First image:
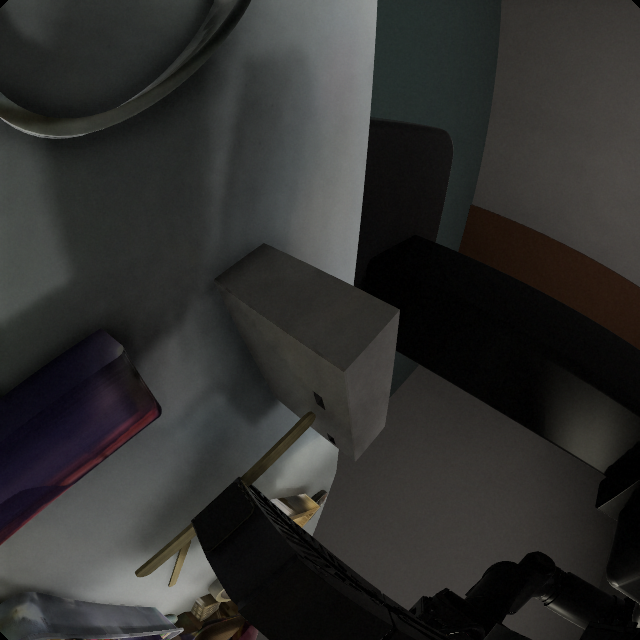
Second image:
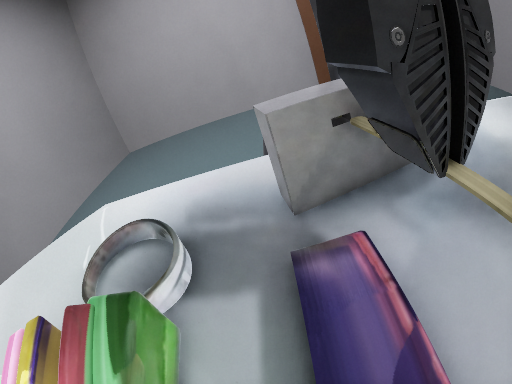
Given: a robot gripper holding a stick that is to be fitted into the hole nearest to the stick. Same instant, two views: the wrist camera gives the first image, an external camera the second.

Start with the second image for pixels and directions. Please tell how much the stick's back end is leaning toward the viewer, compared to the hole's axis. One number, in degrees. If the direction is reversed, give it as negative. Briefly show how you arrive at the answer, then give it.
If it were straight, the stick would be seen about 37° from end-on
It's seen about 38° from end-on
Its back end leans 38 - 37 = 1° away from the viewer, so its leading end points toward the viewer
Answer: -1

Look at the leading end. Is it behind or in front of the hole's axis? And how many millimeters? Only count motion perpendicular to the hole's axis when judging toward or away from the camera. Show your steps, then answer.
The second image: leading end at (354, 118), hole at (341, 119)
The first image: leading end at (314, 413), hole at (319, 400)
Let g be the gap along the axis, d the offset away from the second image's camera, and s the offset downward in the second image
s ≈ -3.4 mm
In the second image it looks 6.3 mm out along the axis: 0.57 g + 0.82 d + 0.02 s = 6.3
In the first image it looks 5.6 mm out along the axis: 0.97 g + 0.23 d - 0.05 s = 5.6
Solving: g = 4.5 mm, d = 4.6 mm
Answer: 4.6 mm behind

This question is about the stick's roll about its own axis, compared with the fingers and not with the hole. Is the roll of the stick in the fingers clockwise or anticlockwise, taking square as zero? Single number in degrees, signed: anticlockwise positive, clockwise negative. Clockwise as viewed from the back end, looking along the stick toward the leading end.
1
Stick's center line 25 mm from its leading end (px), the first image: (272, 455)
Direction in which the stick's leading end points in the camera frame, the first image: [0.67, -0.62, 0.41]
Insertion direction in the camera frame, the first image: [0.66, -0.62, 0.42]
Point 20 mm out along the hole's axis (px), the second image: (362, 129)
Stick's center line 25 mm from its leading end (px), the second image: (382, 131)
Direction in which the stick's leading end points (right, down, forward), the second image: [-0.24, -0.48, 0.84]
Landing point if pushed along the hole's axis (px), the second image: (349, 117)
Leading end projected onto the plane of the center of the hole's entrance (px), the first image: (321, 406)

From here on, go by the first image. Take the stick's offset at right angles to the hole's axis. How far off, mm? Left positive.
-2.2 mm

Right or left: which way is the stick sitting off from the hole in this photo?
right
